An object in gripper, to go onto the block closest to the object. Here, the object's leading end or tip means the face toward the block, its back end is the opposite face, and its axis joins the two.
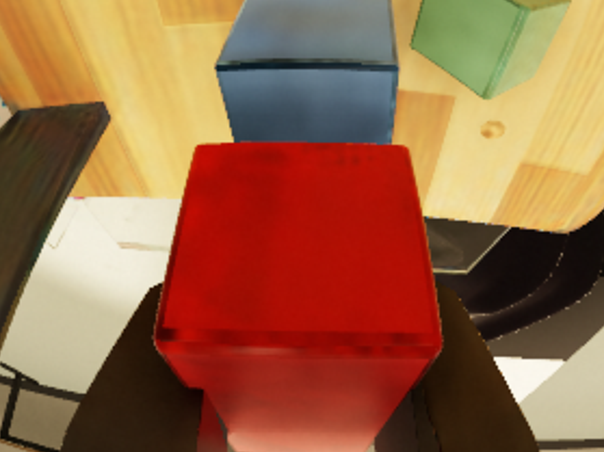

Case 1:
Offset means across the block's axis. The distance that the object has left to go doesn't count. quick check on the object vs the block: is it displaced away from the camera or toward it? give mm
away from the camera, 2.6 mm

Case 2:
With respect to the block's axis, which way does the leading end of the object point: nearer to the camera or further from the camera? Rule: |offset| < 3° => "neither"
further

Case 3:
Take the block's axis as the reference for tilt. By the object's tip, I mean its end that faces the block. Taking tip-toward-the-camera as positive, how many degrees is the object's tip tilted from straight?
-4 degrees

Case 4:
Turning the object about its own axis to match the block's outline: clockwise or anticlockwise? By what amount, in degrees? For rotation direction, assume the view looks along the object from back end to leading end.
anticlockwise, 3°

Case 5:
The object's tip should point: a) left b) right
b

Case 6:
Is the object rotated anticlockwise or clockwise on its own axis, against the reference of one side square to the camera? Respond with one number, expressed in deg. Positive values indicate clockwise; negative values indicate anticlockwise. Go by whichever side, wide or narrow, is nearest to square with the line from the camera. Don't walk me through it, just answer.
-1
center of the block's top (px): [313, 189]
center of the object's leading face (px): [302, 267]
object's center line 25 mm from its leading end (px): [299, 399]
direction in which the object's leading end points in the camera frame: [0.04, -0.86, 0.51]
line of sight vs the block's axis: 50°
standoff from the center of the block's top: 16.7 mm
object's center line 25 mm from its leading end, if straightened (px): [285, 400]
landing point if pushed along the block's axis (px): [311, 196]
